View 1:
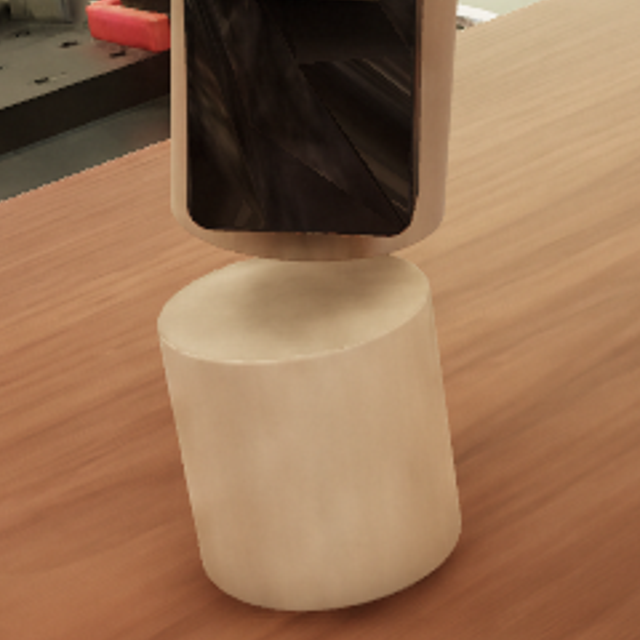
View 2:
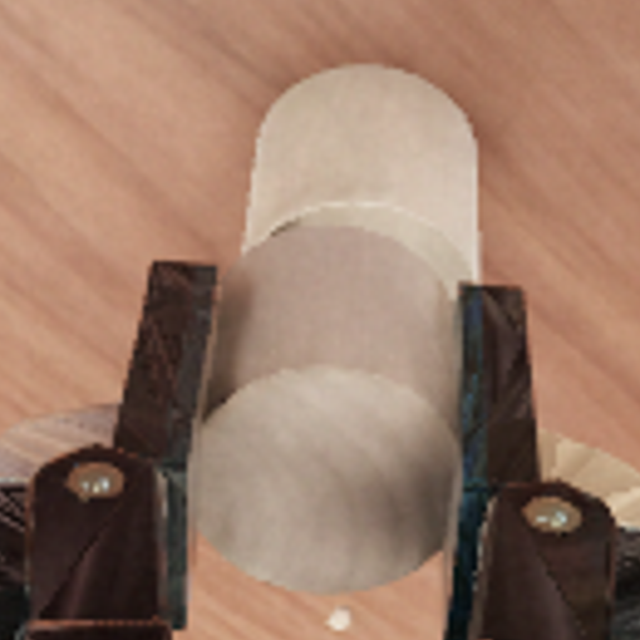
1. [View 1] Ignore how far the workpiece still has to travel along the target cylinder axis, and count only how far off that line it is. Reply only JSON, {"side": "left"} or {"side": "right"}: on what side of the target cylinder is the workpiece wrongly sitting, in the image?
{"side": "right"}

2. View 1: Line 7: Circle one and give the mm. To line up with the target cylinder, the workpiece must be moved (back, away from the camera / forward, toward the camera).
Forward, toward the camera, 2 mm

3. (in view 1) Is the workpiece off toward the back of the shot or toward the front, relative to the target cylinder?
Toward the back

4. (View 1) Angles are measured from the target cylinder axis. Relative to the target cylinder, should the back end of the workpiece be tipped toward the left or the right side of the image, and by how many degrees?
Toward the left side, 9 degrees

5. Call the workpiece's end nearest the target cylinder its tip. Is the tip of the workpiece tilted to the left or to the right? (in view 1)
The tip is tilted to the left.

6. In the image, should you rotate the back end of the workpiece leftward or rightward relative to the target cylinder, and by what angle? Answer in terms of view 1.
Leftward, 9°

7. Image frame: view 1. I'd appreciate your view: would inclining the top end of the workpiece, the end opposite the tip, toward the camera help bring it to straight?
No

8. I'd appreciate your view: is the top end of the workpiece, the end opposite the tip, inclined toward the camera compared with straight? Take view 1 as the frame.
Yes

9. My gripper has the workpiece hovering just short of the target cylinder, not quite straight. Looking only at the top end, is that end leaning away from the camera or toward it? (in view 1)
Toward the camera.
